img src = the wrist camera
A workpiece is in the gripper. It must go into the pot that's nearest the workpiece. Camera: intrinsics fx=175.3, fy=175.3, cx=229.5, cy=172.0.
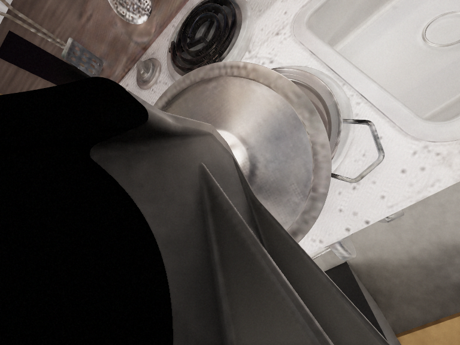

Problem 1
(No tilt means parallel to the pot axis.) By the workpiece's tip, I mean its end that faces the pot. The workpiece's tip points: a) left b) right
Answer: a
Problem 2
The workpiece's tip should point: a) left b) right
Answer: b
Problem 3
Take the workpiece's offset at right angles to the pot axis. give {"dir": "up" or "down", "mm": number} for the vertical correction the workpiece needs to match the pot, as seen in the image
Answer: {"dir": "up", "mm": 37}
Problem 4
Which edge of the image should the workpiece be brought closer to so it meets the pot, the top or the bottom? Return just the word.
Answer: top
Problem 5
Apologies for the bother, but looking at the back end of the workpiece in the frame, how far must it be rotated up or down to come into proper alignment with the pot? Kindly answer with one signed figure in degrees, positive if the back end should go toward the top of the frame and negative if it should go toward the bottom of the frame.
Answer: +13°
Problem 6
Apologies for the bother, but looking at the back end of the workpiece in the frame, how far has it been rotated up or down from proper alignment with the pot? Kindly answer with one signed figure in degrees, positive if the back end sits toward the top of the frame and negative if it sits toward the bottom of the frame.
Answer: -13°
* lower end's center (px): [217, 167]
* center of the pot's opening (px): [262, 130]
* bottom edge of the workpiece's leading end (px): [224, 266]
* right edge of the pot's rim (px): [338, 116]
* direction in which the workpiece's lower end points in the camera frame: [0.31, -0.05, 0.95]
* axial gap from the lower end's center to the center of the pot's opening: 53 mm
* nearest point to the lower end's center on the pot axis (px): [232, 90]
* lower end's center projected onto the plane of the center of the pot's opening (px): [253, 180]
